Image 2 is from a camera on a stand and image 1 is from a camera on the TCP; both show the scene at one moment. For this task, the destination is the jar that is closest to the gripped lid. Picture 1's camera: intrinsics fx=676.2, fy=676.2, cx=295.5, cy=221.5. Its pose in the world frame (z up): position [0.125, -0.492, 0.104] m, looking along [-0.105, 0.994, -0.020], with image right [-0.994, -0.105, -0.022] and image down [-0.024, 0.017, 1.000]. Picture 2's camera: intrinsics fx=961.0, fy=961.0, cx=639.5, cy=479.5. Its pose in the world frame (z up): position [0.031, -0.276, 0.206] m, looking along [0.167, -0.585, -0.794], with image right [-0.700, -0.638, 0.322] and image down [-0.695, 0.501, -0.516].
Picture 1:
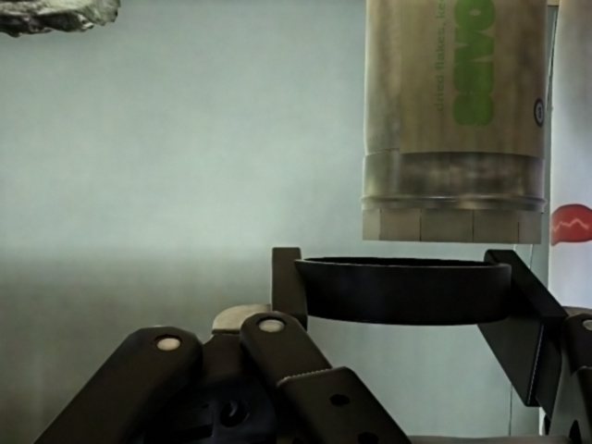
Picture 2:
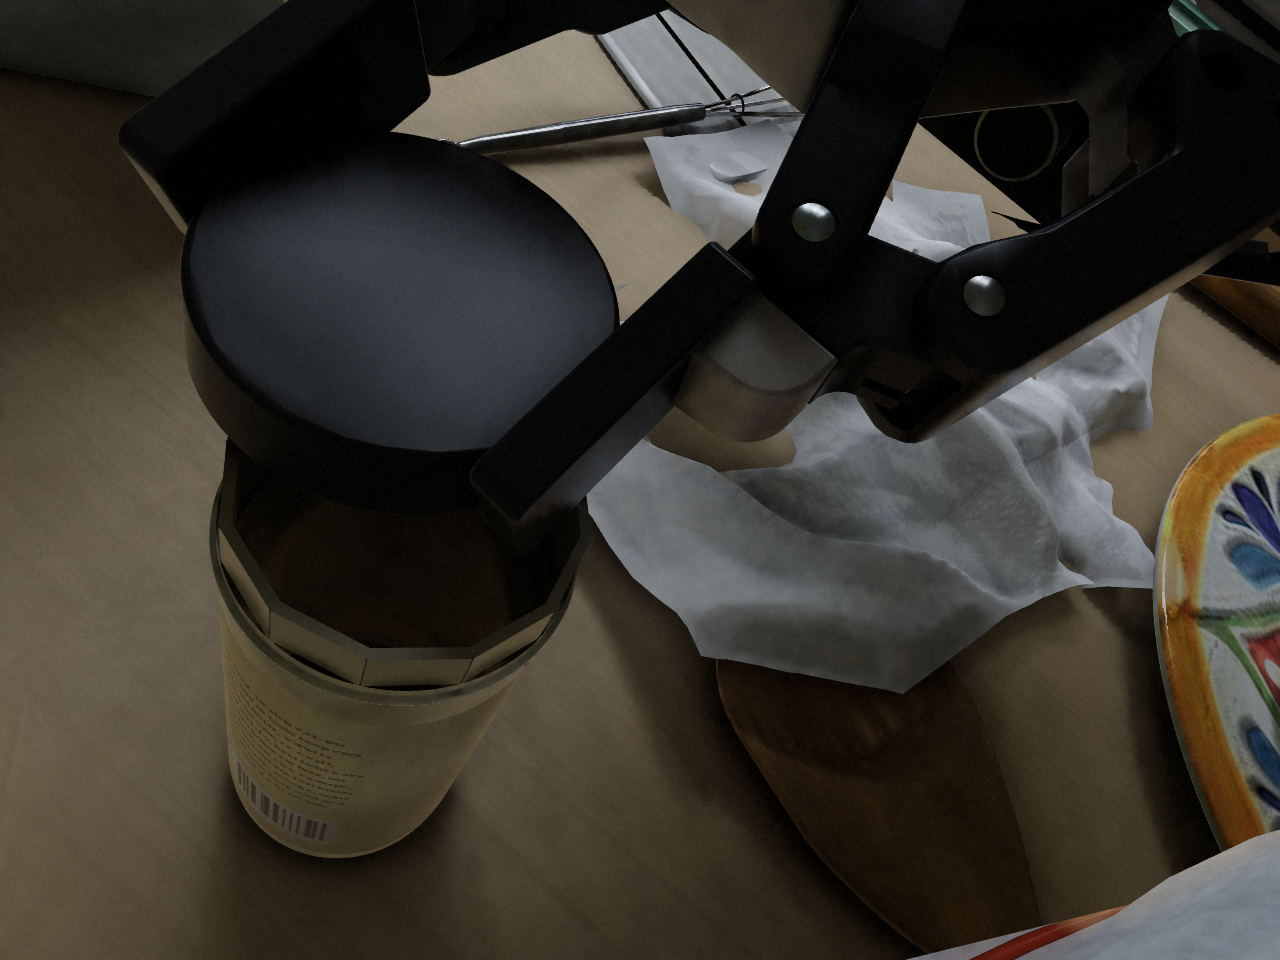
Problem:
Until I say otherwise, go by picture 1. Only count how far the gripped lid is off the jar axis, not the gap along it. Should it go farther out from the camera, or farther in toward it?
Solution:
Farther out from the camera, 14.7 mm.
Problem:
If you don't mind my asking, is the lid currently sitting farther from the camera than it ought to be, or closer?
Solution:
closer
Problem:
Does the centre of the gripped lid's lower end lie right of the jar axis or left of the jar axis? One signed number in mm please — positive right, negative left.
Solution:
-12.0
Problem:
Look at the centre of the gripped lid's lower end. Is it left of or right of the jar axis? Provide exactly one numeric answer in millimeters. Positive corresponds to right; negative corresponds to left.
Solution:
-12.0
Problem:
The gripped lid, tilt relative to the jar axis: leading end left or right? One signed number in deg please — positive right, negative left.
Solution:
0
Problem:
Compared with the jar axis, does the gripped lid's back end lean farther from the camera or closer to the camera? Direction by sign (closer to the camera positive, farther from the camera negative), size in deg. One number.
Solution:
0
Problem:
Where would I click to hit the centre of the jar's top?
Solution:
(449, 242)
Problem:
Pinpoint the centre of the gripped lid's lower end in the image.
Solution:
(399, 261)
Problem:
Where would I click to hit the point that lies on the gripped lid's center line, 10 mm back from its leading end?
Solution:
(398, 303)
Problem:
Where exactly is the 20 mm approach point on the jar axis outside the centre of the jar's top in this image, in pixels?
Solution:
(448, 320)
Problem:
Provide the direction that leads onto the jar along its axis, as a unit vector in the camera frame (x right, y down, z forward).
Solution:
[0.02, -1.00, 0.02]
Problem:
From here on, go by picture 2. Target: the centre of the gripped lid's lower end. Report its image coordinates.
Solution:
(404, 340)
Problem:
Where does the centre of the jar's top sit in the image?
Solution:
(416, 490)
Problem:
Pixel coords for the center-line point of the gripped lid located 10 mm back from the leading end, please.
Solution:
(415, 287)
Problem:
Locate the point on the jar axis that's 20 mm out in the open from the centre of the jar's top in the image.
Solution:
(443, 392)
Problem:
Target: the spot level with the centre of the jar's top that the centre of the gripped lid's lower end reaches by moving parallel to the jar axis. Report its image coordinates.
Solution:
(399, 364)
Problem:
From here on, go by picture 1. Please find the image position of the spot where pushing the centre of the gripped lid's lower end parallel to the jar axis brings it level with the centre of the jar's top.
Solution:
(399, 241)
